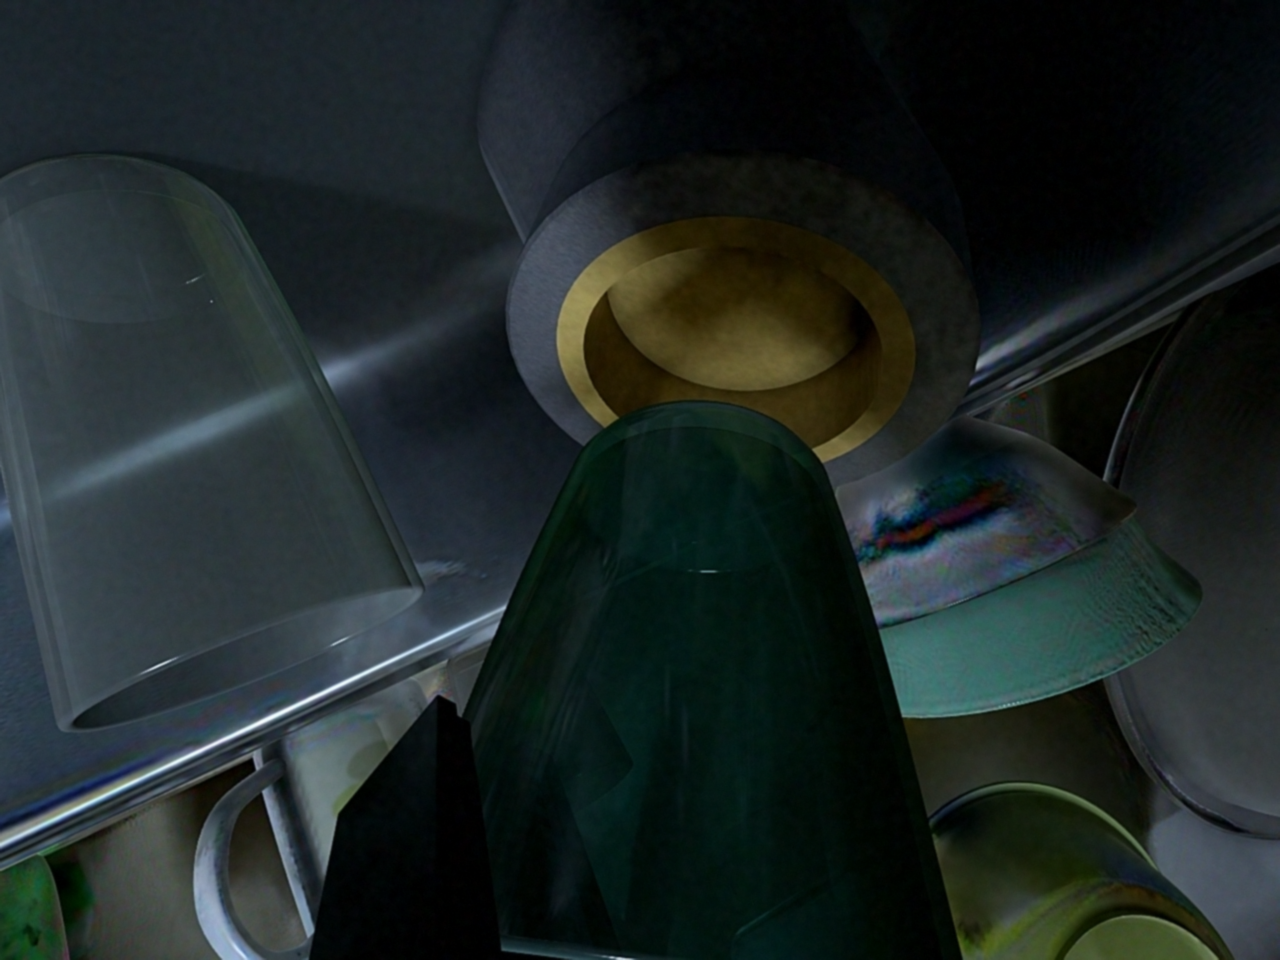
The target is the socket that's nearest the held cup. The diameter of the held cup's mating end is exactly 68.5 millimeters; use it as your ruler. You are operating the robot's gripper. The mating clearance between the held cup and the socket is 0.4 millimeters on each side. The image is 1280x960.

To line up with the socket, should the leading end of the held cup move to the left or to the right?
Right

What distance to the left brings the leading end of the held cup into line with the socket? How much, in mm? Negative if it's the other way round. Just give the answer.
-2.7
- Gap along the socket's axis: 20.1 mm
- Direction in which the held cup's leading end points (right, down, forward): [0.11, -0.78, 0.61]

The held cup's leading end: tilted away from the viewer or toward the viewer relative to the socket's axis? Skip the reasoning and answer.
Away

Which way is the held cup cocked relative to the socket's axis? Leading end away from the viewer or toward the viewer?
Away

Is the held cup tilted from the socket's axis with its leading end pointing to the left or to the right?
Left

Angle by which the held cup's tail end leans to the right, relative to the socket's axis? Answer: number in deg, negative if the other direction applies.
4
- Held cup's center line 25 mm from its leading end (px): (692,571)
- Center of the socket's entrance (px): (726,373)
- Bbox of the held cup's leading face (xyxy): [582, 397, 820, 545]

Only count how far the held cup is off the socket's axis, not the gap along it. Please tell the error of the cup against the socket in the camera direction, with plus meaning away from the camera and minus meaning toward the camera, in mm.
+17.2 mm

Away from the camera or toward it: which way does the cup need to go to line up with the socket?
toward
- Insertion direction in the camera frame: [0.18, -0.81, 0.55]
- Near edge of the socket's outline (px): (747,247)
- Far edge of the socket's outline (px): (713,459)
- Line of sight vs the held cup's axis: 52°
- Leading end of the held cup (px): (698,481)
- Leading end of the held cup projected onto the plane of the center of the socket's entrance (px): (708,417)
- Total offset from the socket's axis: 17.4 mm
